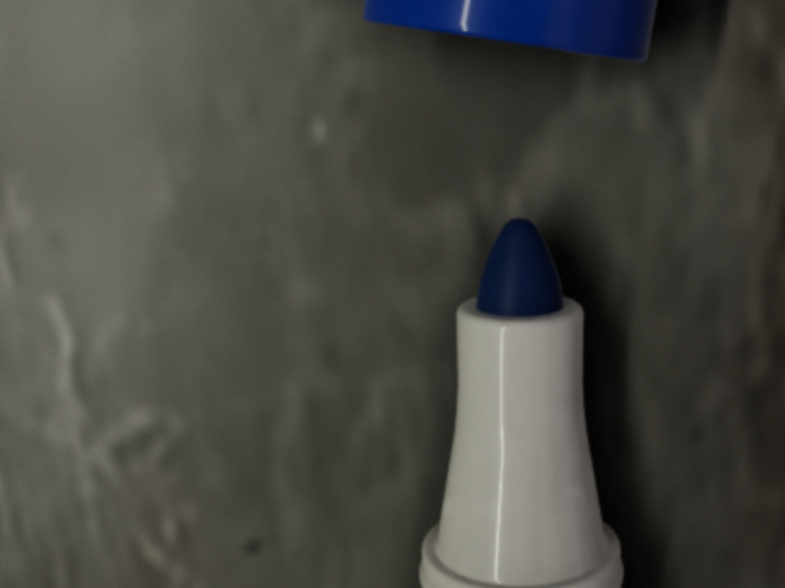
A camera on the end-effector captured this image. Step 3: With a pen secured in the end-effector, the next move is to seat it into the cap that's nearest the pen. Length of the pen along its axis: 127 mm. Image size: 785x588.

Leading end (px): x=519, y=217
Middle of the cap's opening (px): x=504, y=38
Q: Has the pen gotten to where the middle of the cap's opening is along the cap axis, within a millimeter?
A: No
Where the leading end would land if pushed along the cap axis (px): x=548, y=44
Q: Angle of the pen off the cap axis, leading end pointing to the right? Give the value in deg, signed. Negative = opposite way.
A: -9.1
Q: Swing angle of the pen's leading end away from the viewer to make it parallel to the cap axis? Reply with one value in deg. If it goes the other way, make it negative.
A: -1.1
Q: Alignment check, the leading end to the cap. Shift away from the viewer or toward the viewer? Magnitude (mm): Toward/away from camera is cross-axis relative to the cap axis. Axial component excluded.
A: Can't tell exactly from this view: probably between 4 mm toward and 8 mm away. I'd look again from closer, or from another side.
